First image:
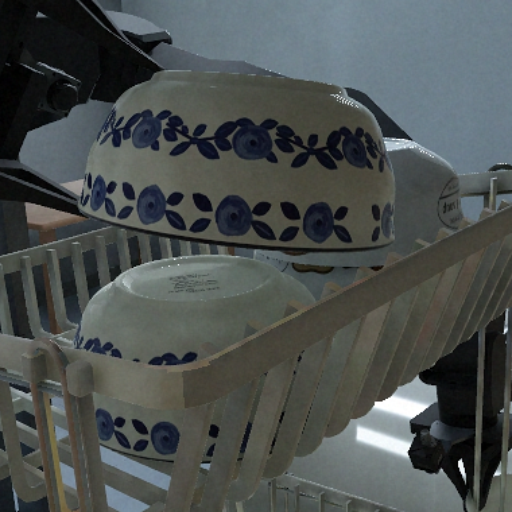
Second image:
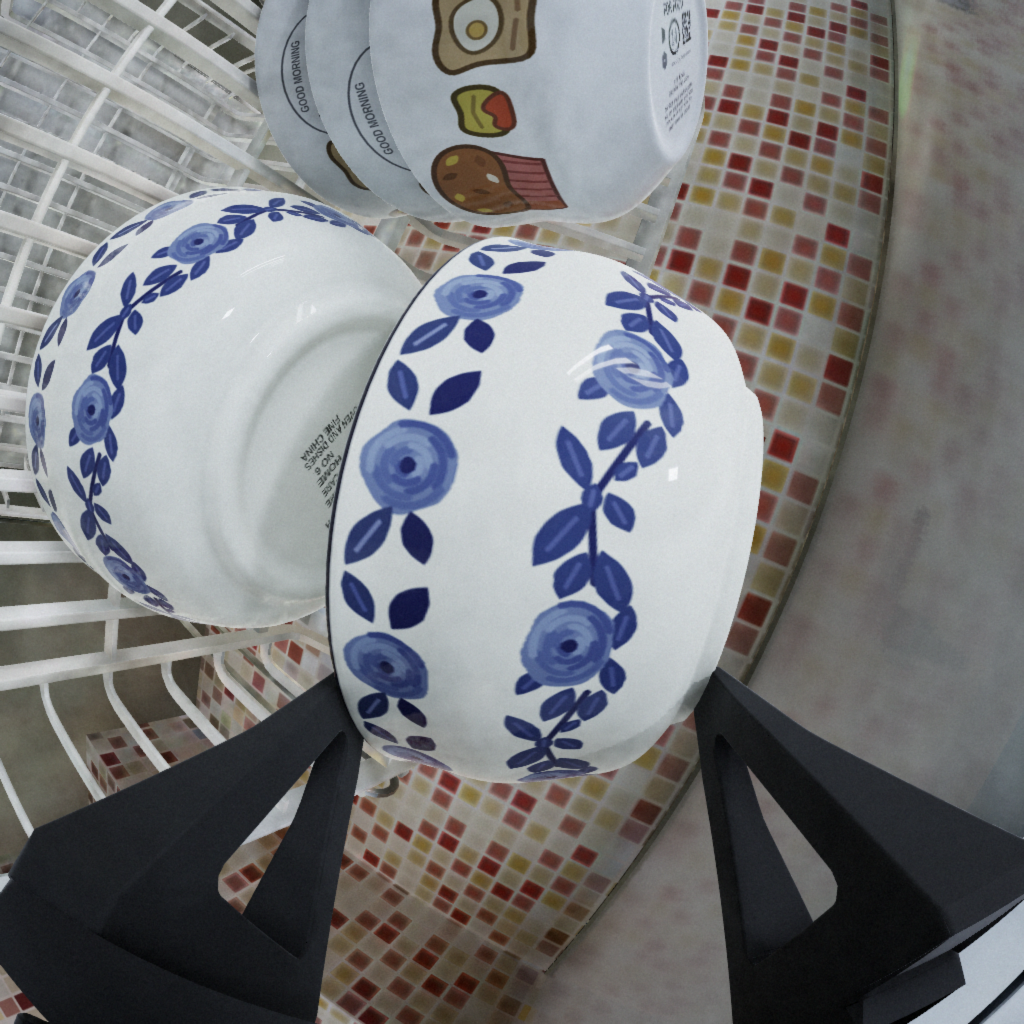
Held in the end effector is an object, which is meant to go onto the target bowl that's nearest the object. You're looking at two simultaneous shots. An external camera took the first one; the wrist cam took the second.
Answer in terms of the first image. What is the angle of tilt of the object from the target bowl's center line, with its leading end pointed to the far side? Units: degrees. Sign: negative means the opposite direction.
-4
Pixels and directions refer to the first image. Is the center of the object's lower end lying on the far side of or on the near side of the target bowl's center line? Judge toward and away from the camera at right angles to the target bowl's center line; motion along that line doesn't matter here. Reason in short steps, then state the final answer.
The first image: leading end at (231, 221), target bowl at (195, 276)
The second image: leading end at (491, 507), target bowl at (354, 458)
Let g be the gap along the axis, d the offset away from the first image's camera, and s the offset to the right in the first image
s ≈ 20.0 mm
In the first image it looks 26.1 mm out along the axis: 0.96 g + 0.28 d - 0.01 s = 26.1
In the second image it looks 42.9 mm out along the axis: 0.77 g - 0.49 d + 0.41 s = 42.9
Solving: g = 32.9 mm, d = -19.0 mm
So: near side
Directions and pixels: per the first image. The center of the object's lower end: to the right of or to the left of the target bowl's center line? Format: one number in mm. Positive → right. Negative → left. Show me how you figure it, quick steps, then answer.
Leading end at (231, 221), target bowl at (195, 276)
Gap along the axis ≈ 33.0 mm
Pushed straight on, it lands at (234, 284)
Its miss has a component of 38.3 px right
Scale that way ≈ 1.91 px/mm
Offset = 38.3 / 1.91 = 20.1 mm
So: +20.1
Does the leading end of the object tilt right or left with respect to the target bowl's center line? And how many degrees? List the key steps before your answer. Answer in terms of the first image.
Leading end at (231, 221)
50 mm back along its center line: (243, 119)
If it were straight, that would be at (227, 119)
The difference has a component of 16.7 px right
At about 2.09 px/mm, that's 16.7 / 2.09 = 8.0 mm
Its tail end leans asin(8.0 / 50) = 9° that way, so its leading end points left
So: left, 9°
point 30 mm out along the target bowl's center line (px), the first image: (192, 221)
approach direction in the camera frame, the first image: [0.08, 0.96, 0.27]
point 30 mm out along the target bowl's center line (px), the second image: (438, 495)
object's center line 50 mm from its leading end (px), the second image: (658, 544)
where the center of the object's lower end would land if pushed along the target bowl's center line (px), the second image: (406, 471)
